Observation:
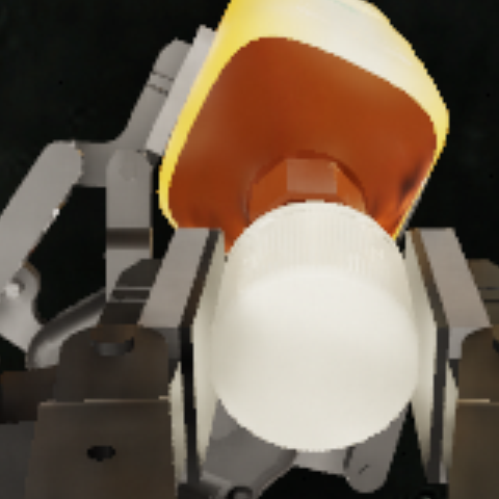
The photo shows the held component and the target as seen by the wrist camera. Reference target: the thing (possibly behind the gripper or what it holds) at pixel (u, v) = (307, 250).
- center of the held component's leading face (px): (314, 288)
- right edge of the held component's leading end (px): (407, 283)
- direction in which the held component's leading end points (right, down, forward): [0.02, -0.24, 0.97]
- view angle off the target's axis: 21°
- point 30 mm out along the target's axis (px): (311, 319)
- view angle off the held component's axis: 24°
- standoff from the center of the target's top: 25.3 mm
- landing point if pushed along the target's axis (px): (311, 233)
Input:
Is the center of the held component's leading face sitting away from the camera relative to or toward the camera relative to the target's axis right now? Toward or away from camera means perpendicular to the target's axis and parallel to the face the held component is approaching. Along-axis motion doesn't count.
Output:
toward
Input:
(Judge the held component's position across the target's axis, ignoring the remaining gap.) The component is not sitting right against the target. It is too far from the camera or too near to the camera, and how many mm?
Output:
Too near to the camera, by 3.1 mm.
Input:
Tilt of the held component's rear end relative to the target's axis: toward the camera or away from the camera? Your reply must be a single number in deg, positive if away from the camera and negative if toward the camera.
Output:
1
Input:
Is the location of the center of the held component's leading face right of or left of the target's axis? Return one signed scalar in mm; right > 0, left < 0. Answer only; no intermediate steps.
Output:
0.8
